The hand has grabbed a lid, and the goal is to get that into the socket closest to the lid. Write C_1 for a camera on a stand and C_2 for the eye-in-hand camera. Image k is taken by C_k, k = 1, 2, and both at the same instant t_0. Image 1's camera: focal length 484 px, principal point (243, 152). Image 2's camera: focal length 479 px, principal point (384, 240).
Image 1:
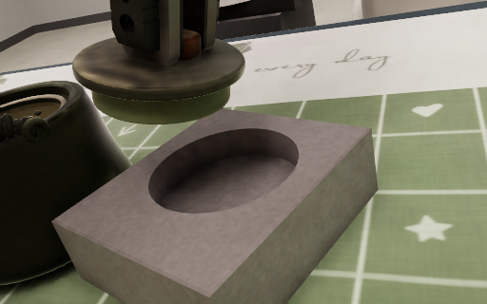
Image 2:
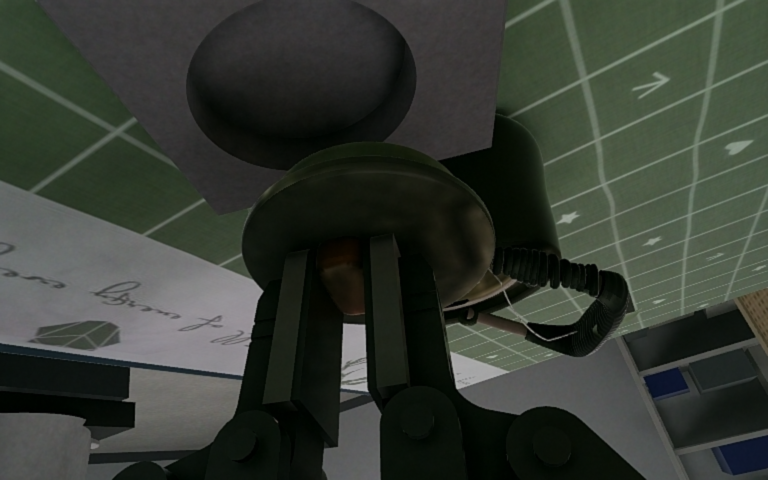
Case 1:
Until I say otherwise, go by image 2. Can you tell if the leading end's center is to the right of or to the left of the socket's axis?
Right
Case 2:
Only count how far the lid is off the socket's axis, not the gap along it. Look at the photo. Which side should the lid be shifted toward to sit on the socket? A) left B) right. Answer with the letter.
A
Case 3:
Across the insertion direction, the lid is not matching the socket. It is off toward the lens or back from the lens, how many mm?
Back from the lens, 10 mm.
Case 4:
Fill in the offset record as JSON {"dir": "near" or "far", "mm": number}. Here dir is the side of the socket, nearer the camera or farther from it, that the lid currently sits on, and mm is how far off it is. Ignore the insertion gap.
{"dir": "far", "mm": 10}
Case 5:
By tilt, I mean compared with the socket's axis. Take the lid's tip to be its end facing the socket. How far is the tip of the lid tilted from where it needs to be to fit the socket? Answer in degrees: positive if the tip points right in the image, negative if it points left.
+9°
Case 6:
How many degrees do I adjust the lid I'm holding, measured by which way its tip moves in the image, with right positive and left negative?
-9°
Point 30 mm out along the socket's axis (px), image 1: (202, 96)
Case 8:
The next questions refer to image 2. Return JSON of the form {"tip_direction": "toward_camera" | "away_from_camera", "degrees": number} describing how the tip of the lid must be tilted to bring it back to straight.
{"tip_direction": "toward_camera", "degrees": 12}
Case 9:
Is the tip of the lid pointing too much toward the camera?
No
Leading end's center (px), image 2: (368, 217)
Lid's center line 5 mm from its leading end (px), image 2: (369, 232)
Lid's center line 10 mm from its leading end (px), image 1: (161, 68)
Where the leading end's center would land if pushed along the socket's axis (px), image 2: (346, 120)
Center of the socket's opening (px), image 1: (222, 165)
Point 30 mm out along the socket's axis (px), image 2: (323, 189)
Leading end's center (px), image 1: (162, 94)
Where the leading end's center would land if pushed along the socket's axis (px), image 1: (188, 171)
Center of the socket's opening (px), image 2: (307, 99)
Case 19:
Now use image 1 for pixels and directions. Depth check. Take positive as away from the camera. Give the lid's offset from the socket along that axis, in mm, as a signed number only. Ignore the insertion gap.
+3
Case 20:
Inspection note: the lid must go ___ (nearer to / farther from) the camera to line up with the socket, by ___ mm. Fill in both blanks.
Nearer to, 3 mm
